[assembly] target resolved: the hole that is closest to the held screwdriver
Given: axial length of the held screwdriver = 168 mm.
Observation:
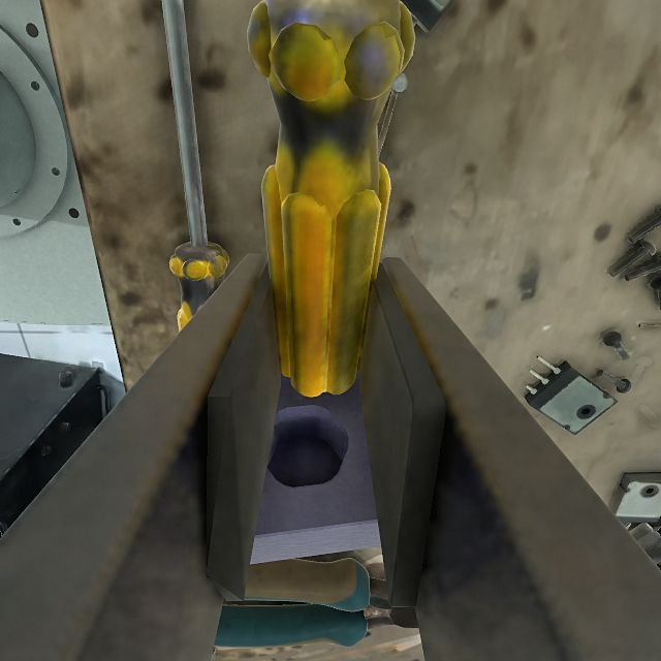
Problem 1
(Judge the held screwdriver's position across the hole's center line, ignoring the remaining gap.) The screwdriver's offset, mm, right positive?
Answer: 3.7 mm
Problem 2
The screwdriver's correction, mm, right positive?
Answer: -3.7 mm
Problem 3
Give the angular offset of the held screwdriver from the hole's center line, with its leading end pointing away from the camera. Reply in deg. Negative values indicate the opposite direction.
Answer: 0
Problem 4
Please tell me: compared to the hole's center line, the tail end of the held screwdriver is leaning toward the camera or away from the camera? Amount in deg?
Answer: 0°
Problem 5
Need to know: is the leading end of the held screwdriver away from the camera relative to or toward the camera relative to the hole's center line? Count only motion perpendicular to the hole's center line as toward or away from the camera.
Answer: away
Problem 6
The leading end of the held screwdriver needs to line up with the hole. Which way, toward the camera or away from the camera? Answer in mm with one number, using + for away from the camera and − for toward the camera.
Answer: -13.6
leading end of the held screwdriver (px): (320, 369)
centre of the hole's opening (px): (303, 443)
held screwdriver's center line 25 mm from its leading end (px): (323, 290)
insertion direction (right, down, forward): [-0.03, 0.64, 0.77]
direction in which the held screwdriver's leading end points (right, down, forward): [-0.04, 0.64, 0.77]
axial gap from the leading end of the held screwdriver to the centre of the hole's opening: 8.9 mm
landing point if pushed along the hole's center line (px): (319, 390)
